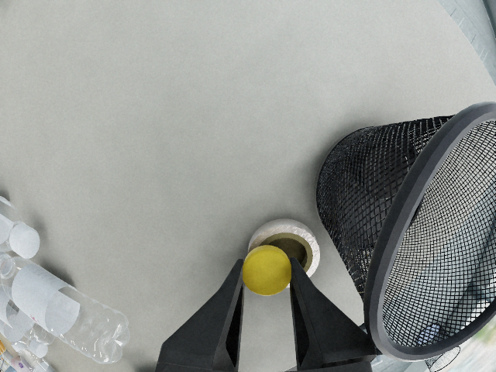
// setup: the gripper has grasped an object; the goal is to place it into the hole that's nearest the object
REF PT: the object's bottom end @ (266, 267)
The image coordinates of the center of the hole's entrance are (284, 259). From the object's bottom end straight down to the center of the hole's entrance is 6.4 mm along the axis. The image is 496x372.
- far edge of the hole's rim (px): (284, 278)
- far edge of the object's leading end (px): (268, 289)
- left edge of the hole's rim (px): (260, 260)
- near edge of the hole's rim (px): (282, 237)
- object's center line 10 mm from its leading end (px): (266, 272)
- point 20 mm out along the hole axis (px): (286, 276)
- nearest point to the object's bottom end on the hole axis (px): (284, 264)
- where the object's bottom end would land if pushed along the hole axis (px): (266, 262)
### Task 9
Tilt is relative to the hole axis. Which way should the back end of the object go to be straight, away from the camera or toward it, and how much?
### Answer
Away from the camera, 15 degrees.
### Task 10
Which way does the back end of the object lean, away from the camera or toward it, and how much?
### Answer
Toward the camera, 15 degrees.
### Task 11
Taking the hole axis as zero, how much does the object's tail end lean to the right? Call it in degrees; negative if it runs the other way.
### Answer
1
